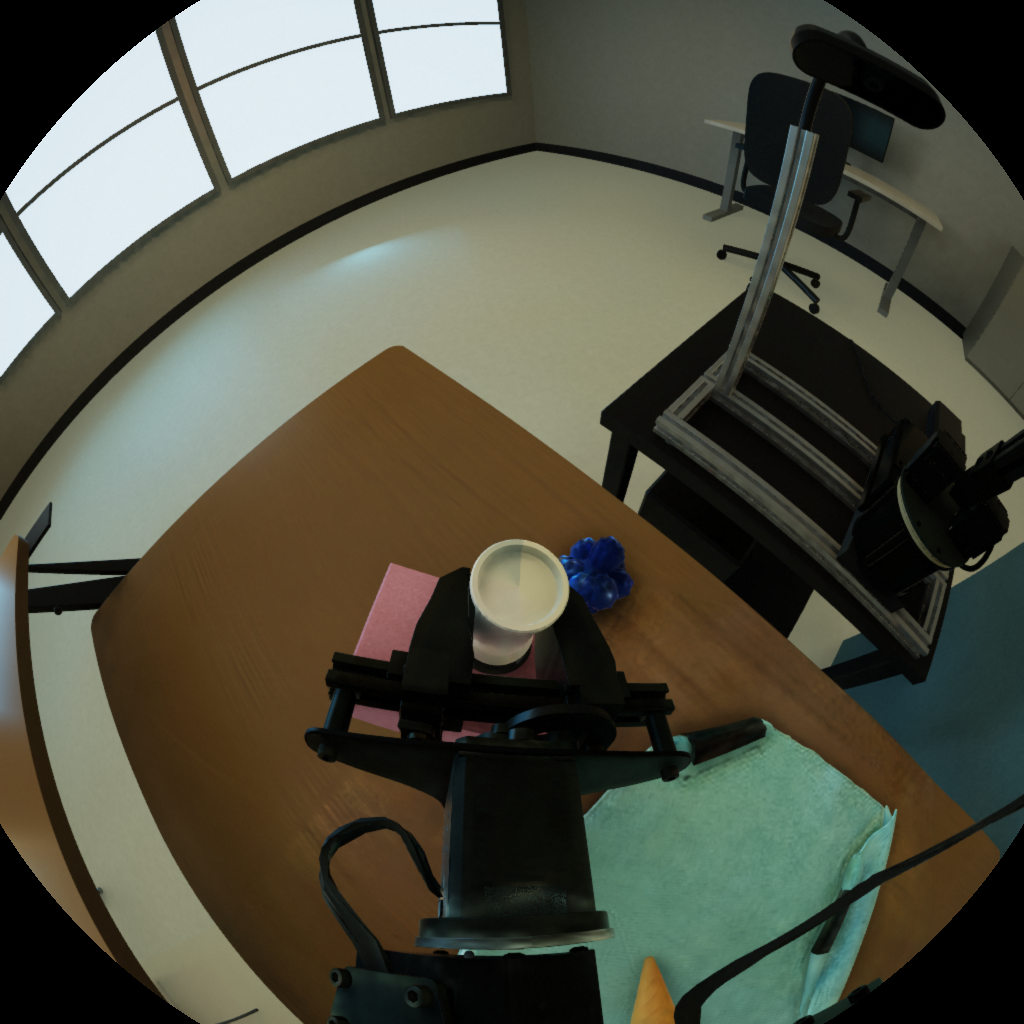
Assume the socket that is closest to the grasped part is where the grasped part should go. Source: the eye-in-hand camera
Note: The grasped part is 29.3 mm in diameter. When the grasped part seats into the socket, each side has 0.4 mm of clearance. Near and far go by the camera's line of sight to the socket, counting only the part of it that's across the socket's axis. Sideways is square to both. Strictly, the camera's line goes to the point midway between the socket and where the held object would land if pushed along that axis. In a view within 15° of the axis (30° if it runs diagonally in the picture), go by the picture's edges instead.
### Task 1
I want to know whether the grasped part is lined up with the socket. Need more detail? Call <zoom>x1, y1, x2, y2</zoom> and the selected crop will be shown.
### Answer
<zoom>420, 520, 620, 720</zoom>
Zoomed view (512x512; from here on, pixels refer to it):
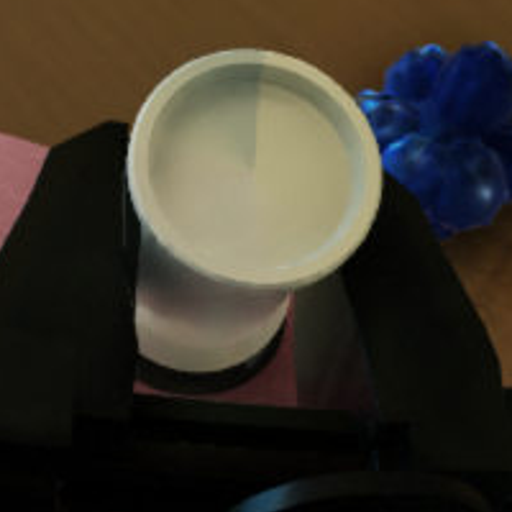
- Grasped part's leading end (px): (195, 279)
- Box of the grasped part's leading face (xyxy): [100, 191, 288, 372]
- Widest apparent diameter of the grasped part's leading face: 190 px
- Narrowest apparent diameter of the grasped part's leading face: 179 px
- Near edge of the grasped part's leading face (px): (152, 361)
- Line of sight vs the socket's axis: 31°
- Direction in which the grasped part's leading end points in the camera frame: [-0.18, 0.52, 0.84]
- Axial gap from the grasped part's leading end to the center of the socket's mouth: 5.6 mm
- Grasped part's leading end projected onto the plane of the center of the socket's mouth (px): (186, 296)

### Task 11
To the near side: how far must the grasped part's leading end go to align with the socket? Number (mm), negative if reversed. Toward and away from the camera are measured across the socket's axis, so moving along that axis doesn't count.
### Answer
0.5

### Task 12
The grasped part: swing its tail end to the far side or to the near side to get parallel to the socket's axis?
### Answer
Far side

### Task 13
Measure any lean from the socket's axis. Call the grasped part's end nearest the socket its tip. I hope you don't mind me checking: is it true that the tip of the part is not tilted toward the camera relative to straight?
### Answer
Yes
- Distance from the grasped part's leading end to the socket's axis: 0.6 mm
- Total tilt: 15°
